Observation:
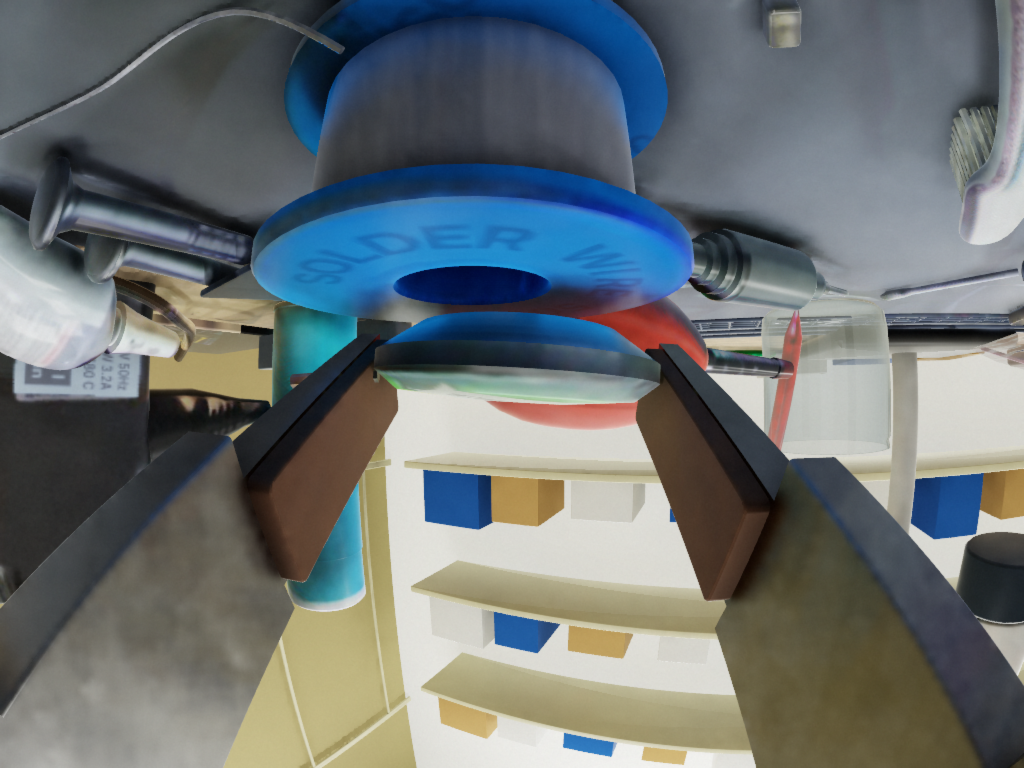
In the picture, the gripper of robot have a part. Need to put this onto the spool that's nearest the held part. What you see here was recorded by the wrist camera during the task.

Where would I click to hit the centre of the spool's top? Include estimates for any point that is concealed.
[472, 288]
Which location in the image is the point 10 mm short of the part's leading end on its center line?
[516, 390]
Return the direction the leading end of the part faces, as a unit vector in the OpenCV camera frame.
[0.06, -1.00, 0.04]
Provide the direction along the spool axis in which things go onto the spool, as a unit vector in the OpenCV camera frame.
[-0.01, -1.00, 0.03]
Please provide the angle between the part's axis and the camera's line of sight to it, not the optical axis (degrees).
81 degrees
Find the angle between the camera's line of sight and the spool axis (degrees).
76 degrees
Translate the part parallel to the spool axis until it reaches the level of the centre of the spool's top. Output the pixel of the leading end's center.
[519, 314]
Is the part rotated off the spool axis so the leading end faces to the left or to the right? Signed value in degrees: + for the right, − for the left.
4
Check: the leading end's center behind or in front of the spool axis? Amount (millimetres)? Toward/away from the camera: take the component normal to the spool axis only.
Behind, 19.0 mm
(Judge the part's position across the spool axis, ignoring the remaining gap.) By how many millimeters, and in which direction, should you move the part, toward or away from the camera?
19.0 mm toward the camera
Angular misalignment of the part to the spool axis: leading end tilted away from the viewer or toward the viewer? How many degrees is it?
0 degrees
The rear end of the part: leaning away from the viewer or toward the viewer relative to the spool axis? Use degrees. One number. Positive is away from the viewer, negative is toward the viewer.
0
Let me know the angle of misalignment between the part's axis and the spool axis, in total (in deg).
4 degrees
